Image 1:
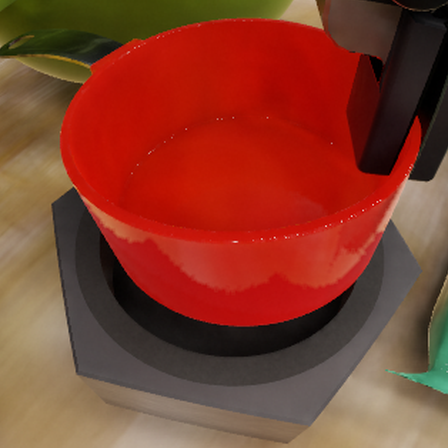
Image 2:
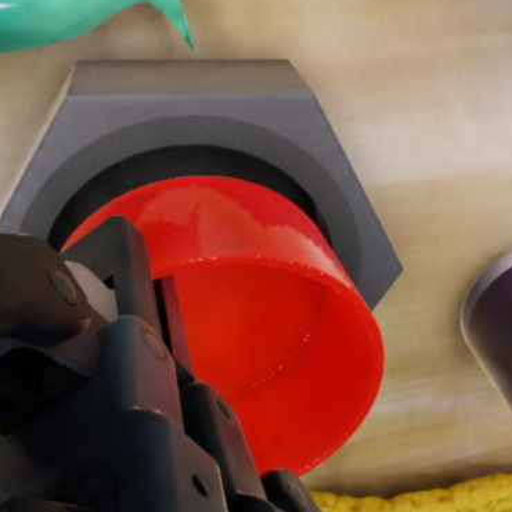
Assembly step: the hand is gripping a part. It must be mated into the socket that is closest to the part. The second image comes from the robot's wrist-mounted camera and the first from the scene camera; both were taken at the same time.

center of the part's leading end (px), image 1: (244, 203)
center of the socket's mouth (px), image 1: (231, 229)
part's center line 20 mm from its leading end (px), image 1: (240, 147)
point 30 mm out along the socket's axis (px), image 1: (235, 154)
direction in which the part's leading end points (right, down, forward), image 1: [0.11, 0.45, 0.89]
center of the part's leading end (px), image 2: (191, 300)
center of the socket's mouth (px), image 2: (189, 281)
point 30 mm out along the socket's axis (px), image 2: (198, 350)
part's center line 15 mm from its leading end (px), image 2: (201, 339)
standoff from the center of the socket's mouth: 14 mm
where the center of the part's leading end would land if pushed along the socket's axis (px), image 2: (187, 270)
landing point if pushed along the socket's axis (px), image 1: (241, 235)

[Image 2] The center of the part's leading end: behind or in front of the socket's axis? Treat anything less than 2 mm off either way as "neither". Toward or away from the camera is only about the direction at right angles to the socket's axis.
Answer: in front

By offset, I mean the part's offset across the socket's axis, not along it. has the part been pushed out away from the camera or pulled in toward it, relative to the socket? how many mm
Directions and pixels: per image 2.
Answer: pulled in toward the camera, 3 mm

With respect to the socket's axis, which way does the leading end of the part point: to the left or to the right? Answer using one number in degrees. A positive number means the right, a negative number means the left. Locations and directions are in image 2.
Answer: -4

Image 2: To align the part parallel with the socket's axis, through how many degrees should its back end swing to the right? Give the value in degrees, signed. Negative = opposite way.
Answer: -4

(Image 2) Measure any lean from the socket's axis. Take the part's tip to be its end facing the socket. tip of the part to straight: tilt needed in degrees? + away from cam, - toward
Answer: +4°

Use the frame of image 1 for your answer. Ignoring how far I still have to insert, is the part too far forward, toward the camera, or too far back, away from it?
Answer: It's too far forward.

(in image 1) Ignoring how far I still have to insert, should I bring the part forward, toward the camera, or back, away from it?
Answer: I should bring it back.
